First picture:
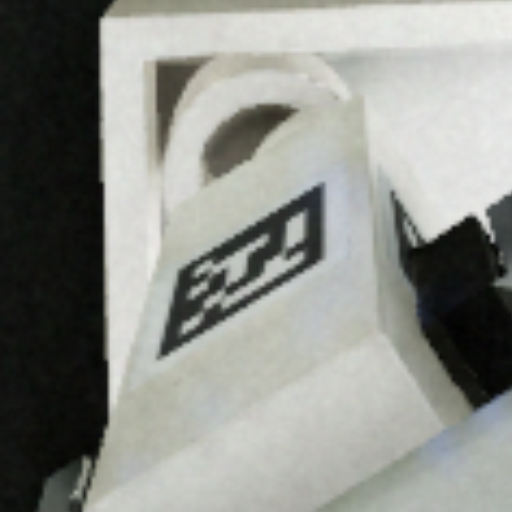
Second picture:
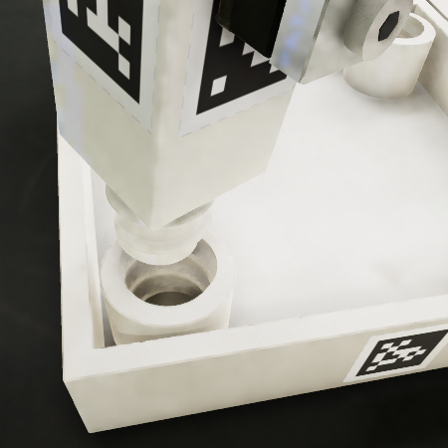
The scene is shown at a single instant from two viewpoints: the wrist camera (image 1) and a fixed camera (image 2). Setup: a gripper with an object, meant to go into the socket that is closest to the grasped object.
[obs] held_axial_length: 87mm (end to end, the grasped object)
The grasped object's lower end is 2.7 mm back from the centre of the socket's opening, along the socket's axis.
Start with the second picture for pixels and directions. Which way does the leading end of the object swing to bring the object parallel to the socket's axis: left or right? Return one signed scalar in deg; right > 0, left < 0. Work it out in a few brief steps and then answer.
Leading end at (157, 234)
50 mm back along its center line: (178, 34)
If it were straight, that would be at (142, 23)
The difference has a component of 35.1 px right
At about 6.29 px/mm, that's 35.1 / 6.29 = 5.6 mm
Its tail end leans asin(5.6 / 50) = 6° that way, so its leading end points left
Answer: 6

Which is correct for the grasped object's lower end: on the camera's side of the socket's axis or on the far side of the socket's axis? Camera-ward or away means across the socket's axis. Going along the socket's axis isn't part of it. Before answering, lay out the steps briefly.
The second picture: leading end at (157, 234), socket at (168, 264)
The first picture: leading end at (325, 169), socket at (274, 177)
Let g be the gap along the axis, d the offset away from the second picture's camera, and s the offset to the right in the second picture
s ≈ -2.3 mm
In the second picture it looks 7.5 mm out along the axis: 0.63 g + 0.78 d + 0.01 s = 7.5
In the first picture it looks 7.8 mm across the axis (right is positive): 0.99 d - 0.13 s = 7.8
Solving: g = 2.6 mm, d = 7.6 mm
Answer: Far side

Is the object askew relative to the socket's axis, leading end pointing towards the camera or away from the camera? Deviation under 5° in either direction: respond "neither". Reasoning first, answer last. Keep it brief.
If it were straight, the object would be seen about 42° from end-on
It's seen about 40° from end-on
Its tail end leans 42 - 40 = 2° towards the camera, so its leading end points away from the camera
Answer: neither

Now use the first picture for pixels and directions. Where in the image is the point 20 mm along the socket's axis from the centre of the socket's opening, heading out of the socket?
(277, 218)

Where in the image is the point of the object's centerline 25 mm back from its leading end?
(325, 241)

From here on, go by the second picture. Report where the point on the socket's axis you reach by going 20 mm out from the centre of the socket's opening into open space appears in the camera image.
(166, 204)

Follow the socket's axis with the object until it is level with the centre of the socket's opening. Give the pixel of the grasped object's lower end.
(158, 241)

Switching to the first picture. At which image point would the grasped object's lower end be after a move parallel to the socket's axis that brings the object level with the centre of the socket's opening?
(324, 164)

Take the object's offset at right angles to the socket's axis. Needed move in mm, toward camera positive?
-0.8 mm

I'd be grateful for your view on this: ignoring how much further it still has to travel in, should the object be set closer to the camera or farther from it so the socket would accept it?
farther
